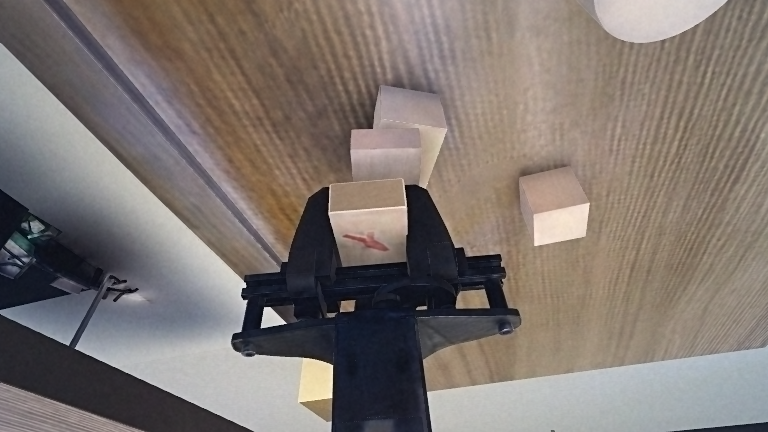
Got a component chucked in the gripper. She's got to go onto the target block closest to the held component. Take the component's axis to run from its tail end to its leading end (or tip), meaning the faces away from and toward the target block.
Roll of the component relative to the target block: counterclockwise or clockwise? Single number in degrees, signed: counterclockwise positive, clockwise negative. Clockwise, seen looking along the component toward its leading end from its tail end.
3
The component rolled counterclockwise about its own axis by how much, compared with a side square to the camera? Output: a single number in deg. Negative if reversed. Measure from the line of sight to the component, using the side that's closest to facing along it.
3
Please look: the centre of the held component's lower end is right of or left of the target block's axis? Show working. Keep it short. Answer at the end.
Leading end at (372,227), target block at (386,201)
Gap along the axis ≈ 13.2 mm
Pushed straight on, it lands at (372,206)
Its miss has a component of 14.0 px left
Scale that way ≈ 2.15 px/mm
Offset = 14.0 / 2.15 = 6.5 mm
Answer: Left
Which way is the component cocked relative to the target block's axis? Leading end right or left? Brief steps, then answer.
Leading end at (372,227)
10 mm back along its center line: (373,246)
If it were straight, that would be at (372,245)
The difference has a component of 0.8 px right
At about 2.34 px/mm, that's 0.8 / 2.34 = 0.3 mm
Its tail end leans asin(0.3 / 10) = 2° that way, so its leading end points left
Answer: Left
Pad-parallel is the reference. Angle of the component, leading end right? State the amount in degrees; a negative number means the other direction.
1
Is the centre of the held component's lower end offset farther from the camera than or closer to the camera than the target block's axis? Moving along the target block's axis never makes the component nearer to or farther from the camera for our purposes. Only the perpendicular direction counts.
Farther
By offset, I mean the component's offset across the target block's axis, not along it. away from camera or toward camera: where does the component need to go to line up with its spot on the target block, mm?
toward camera, 2.8 mm
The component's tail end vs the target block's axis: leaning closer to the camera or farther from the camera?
Farther
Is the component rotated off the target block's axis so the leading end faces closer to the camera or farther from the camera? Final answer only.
Closer
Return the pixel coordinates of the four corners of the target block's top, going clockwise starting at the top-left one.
(349,149), (422,147), (415,242), (358,243)
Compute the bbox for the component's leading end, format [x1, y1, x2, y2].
[329, 177, 406, 265]
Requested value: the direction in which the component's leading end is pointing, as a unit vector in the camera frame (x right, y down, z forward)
[-0.06, -0.78, 0.62]
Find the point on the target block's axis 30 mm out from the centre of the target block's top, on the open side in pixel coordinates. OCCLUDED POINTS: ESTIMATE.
(388,253)
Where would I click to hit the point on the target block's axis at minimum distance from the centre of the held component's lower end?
(387,222)
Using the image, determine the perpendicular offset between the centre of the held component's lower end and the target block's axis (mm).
7.1 mm
